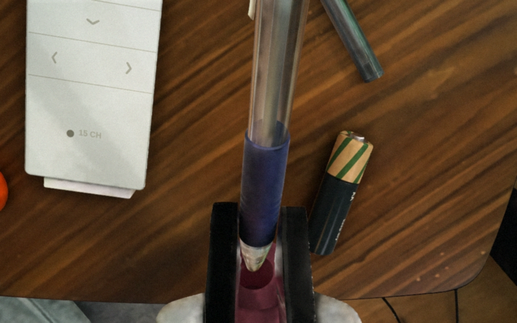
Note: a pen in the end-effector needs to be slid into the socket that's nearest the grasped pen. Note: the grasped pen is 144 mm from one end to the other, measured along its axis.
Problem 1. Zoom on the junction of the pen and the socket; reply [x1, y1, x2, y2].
[180, 173, 330, 323]
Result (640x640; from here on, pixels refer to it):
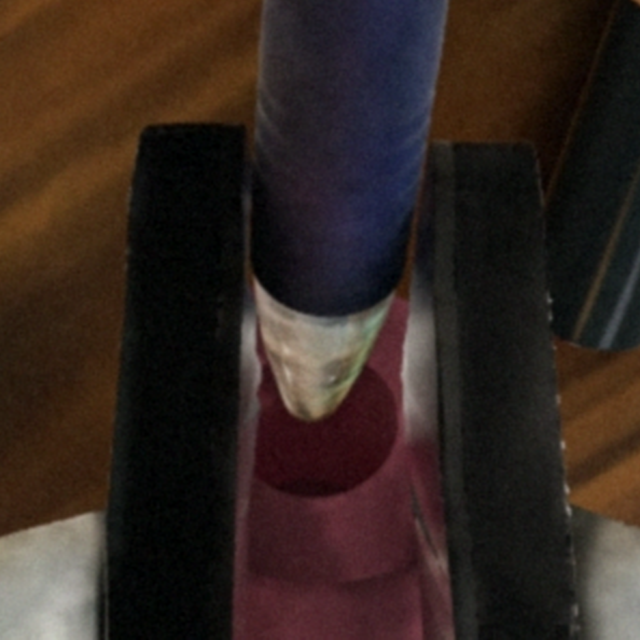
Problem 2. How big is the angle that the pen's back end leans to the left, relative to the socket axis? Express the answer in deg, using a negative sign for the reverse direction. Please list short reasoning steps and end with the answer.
Leading end at [311, 400]
30 mm back along its center line: [338, 146]
If it were straight, that would be at [326, 117]
The difference has a component of 14.0 px to the right
At about 15.6 px/mm, that's 14.0 / 15.6 = 0.9 mm
Its back end leans asin(0.9 / 30) = 2° that way, so its leading end points to the left
Answer: -2
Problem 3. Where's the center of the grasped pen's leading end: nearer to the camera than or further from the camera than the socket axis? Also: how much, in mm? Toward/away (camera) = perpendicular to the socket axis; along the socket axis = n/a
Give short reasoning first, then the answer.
Leading end at [311, 400], socket at [315, 420]
Gap along the axis ≈ 0.2 mm
Pushed straight in, it lands at [311, 402]
Its miss has a component of 18.2 px further from the camera
Scale that way ≈ 11.18 px/mm
Offset = 18.2 / 11.18 = 1.6 mm
Answer: 1.6 mm further
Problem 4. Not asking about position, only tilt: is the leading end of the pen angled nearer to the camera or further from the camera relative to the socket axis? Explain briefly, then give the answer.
If it were straight, the pen would be seen about 37° from end-on
It's seen about 32° from end-on
Its back end leans 37 - 32 = 5° nearer to the camera, so its leading end points further from the camera
Answer: further
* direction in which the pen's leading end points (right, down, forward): [-0.07, 0.70, 0.72]
